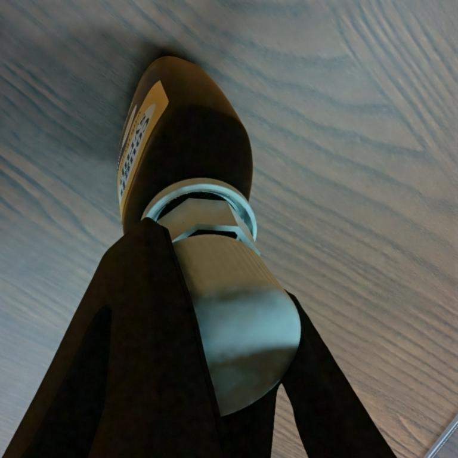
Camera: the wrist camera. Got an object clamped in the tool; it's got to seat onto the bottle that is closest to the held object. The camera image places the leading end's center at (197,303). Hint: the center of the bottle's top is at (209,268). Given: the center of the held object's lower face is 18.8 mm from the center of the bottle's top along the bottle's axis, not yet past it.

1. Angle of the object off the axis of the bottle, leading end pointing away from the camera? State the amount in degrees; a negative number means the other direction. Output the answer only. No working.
1
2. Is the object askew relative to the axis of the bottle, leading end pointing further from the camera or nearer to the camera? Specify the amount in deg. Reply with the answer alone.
Further, 1°
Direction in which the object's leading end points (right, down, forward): [-0.34, -0.44, 0.83]
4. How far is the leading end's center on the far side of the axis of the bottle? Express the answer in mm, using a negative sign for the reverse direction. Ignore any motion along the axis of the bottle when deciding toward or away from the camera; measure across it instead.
-6
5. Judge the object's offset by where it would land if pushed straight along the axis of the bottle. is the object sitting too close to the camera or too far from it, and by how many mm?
too close to the camera, 6 mm
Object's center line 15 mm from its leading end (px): (223,354)
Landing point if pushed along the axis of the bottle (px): (184,250)
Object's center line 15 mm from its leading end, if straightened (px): (210,360)
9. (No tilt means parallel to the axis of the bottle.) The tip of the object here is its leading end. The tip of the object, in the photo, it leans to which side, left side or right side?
left
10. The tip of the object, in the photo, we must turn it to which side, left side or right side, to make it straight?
right
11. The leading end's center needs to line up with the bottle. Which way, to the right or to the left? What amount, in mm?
Right, 4 mm
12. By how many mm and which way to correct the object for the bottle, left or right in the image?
4 mm right
